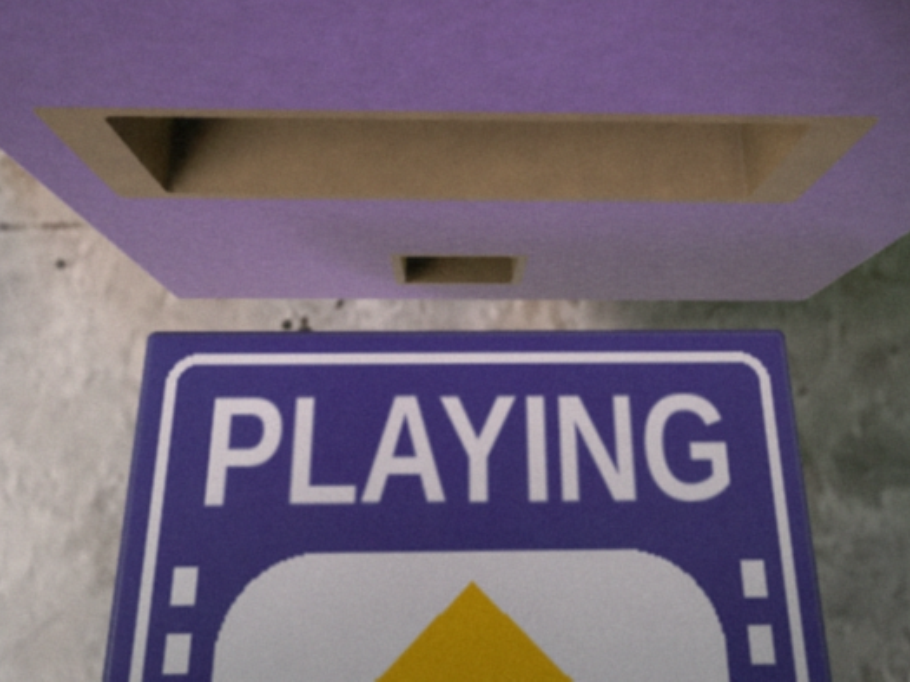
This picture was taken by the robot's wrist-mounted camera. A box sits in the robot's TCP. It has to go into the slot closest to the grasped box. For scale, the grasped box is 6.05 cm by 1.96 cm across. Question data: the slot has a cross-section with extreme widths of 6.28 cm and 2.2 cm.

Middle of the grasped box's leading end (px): (468, 356)
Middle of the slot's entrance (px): (461, 161)
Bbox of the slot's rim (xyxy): [101, 116, 814, 197]
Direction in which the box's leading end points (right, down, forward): [-0.02, -0.90, 0.43]
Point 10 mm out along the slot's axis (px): (461, 260)
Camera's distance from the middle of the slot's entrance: 10.3 cm
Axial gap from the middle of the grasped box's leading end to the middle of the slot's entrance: 17.4 mm
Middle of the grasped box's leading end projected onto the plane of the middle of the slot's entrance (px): (469, 195)
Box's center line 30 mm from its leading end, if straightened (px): (467, 676)
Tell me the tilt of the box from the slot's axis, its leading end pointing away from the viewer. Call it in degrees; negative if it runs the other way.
7
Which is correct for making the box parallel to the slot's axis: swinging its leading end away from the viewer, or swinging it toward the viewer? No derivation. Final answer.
Toward
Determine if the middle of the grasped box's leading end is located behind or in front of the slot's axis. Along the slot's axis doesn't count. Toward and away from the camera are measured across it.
Behind
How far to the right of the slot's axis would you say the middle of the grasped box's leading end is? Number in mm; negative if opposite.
0.8
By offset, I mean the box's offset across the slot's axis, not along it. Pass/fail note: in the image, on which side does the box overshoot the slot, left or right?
Right
